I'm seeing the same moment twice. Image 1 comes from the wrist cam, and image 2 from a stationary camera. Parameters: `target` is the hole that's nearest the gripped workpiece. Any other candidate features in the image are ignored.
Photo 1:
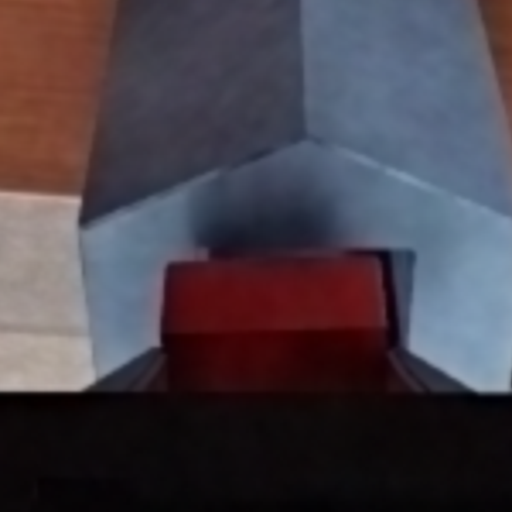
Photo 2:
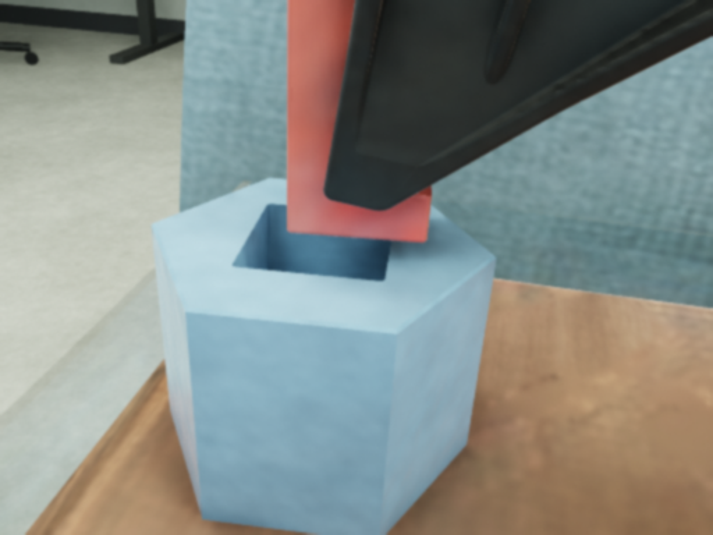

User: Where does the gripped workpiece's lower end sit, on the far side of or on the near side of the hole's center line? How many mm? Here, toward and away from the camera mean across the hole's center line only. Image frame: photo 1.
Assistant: Near side, 8.0 mm

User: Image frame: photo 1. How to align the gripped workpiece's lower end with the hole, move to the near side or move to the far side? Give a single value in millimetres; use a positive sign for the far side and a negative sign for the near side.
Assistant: 8.0
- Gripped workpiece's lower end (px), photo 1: (277, 321)
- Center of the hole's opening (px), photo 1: (303, 317)
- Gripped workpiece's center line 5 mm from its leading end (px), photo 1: (277, 358)
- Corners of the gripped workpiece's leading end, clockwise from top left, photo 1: (164, 259), (379, 251), (381, 380), (183, 386)
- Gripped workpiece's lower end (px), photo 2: (360, 209)
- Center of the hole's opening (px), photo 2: (320, 238)
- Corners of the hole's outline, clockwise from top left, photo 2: (267, 203), (395, 215), (384, 281), (230, 266)
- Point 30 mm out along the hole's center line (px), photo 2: (323, 98)
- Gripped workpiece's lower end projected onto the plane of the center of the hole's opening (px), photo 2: (359, 234)
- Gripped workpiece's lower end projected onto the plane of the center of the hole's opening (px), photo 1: (277, 282)
